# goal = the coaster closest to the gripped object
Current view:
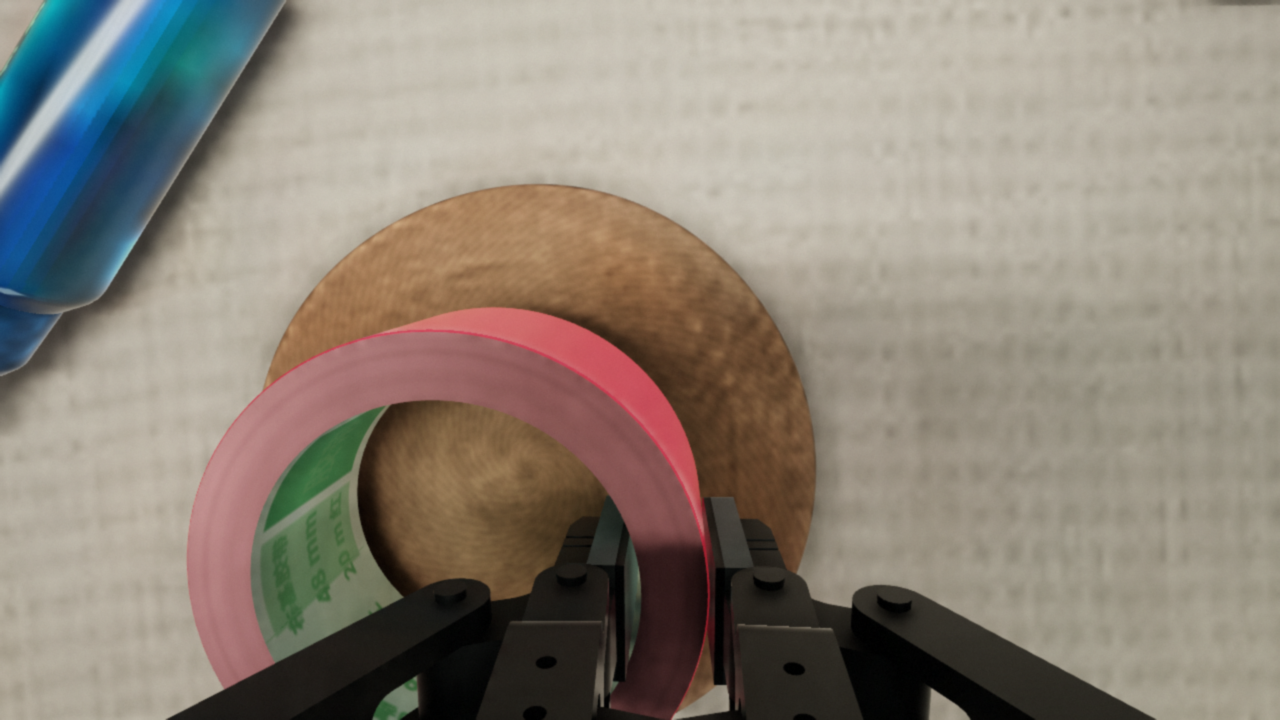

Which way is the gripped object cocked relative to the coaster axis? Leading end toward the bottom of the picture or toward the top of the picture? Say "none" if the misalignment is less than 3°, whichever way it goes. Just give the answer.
Up

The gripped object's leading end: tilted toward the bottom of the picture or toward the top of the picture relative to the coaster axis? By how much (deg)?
Up, 7°

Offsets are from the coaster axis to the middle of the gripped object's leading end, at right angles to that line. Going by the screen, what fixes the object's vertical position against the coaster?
Bring it higher

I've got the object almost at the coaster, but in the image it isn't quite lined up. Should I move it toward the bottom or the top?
top

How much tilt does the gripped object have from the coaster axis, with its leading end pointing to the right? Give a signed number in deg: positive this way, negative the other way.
+1
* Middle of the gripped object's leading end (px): x=501, y=504
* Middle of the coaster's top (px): x=530, y=471
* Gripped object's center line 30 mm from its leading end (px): x=467, y=556
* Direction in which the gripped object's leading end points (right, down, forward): [0.05, -0.16, 0.99]

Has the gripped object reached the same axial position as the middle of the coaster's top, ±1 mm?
No
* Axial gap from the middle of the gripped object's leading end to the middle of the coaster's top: 14.0 mm
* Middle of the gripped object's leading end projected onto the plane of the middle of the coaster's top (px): x=513, y=491
